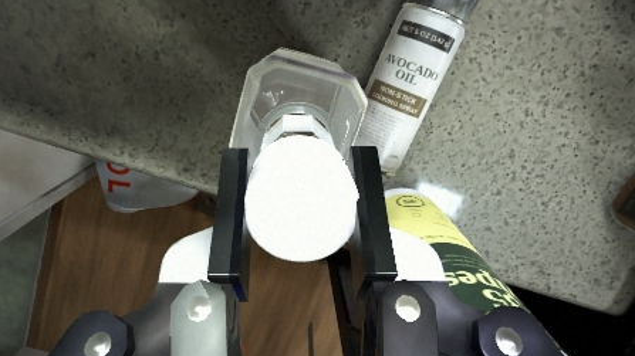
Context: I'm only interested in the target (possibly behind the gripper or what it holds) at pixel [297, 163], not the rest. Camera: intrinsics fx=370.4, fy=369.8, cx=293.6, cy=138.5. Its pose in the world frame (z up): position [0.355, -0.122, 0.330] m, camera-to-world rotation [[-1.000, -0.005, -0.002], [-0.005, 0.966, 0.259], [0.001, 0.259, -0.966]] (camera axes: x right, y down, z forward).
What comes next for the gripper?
Swing the held cap's rear end 2 degrees to the far side, pivoting on its leading end. Shift the held cap 4.1 mm to the near side. Then slide it straight on.

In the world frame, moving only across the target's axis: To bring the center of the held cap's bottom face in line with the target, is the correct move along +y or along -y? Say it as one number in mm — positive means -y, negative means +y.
4.0

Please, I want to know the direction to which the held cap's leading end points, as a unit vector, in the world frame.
[0.01, 0.04, -1.00]

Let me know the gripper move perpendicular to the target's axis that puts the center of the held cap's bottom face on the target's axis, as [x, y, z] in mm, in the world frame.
[0.4, -4.0, 0.0]

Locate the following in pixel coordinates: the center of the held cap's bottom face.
[299, 184]

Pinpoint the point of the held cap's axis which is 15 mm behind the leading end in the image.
[300, 203]

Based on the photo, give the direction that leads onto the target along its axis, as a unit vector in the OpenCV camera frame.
[0.00, -0.26, 0.97]

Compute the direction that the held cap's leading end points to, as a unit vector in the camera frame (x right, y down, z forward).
[-0.01, -0.22, 0.98]

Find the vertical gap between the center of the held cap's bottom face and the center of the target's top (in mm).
8.7 mm

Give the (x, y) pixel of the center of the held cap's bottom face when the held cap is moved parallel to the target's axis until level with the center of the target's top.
[299, 174]

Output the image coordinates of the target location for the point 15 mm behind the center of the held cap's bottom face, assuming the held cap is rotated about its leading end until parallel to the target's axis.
[300, 205]

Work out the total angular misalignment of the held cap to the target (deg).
3 degrees
